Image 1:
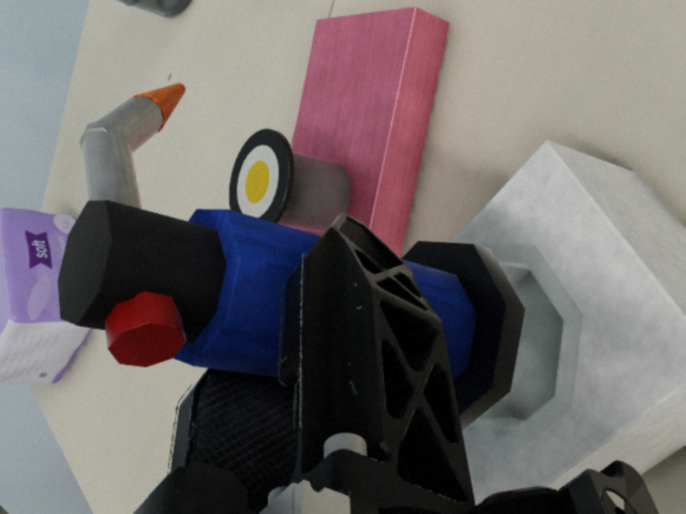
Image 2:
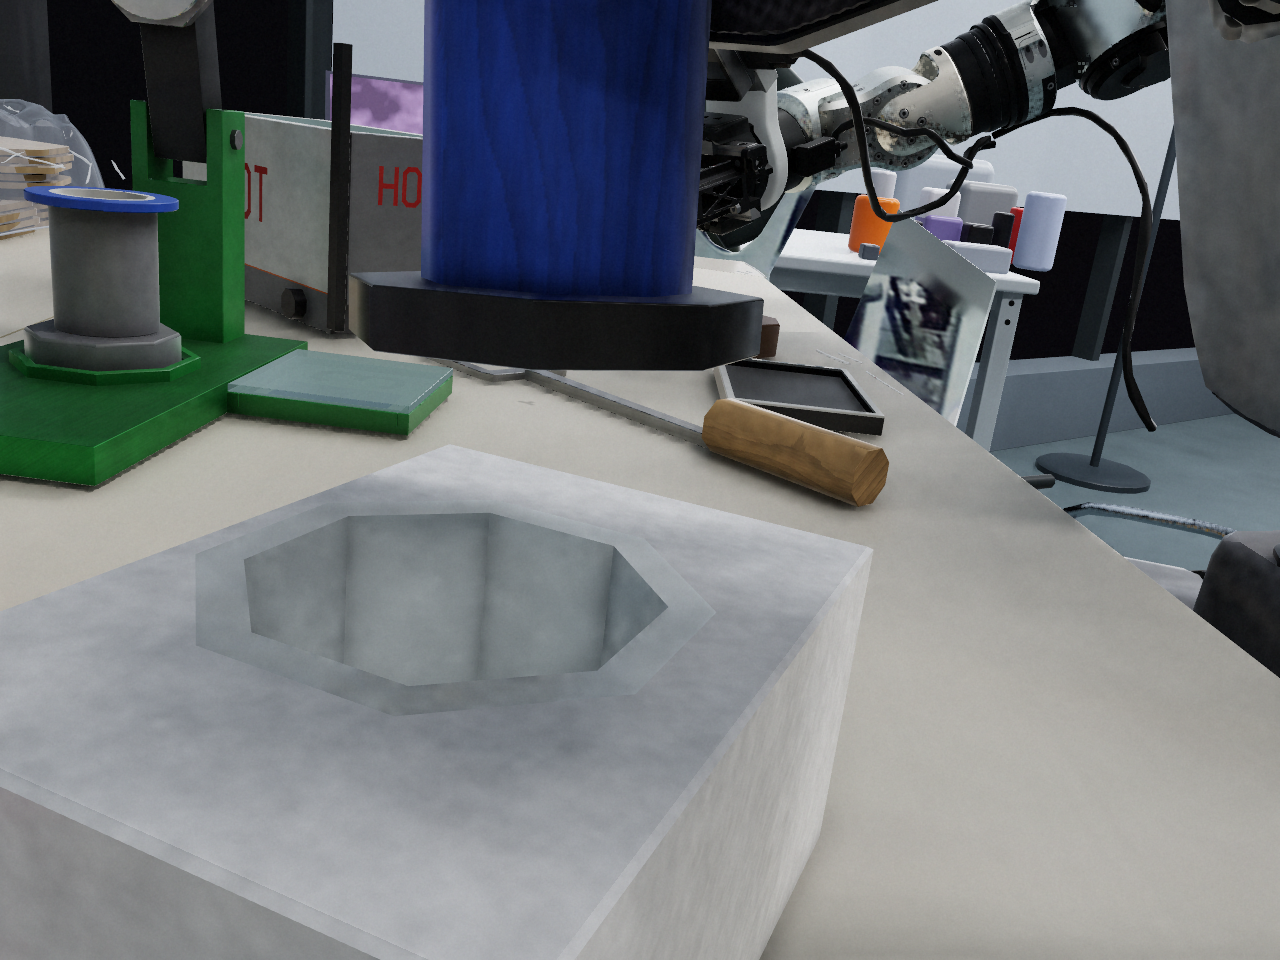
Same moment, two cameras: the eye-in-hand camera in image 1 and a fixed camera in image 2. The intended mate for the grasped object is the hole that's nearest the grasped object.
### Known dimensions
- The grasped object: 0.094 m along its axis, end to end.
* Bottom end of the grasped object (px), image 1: (445, 336)
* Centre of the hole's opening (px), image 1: (487, 344)
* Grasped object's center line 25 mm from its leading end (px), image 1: (373, 321)
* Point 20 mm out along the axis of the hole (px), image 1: (440, 341)
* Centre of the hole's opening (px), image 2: (456, 583)
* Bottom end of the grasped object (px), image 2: (554, 343)
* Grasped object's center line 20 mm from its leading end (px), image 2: (560, 172)
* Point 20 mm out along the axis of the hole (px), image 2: (466, 427)
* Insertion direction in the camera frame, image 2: [-0.11, 0.95, 0.30]
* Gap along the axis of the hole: 29.9 mm
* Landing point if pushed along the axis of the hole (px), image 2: (534, 571)
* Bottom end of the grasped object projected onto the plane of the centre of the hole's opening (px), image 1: (518, 341)
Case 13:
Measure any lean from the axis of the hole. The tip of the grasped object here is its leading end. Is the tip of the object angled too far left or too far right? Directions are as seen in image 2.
Too far right
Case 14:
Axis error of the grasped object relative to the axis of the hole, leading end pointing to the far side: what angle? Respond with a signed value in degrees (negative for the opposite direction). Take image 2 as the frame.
-5
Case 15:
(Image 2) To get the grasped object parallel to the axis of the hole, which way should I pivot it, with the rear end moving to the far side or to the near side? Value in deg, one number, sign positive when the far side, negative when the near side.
-5
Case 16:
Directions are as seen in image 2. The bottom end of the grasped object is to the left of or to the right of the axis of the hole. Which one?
Right
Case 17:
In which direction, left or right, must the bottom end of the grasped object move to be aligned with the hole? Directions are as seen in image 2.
Left
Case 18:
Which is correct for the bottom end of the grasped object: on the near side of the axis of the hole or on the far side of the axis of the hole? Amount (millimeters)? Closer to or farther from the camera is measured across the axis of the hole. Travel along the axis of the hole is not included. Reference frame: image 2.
5.3 mm to the far side
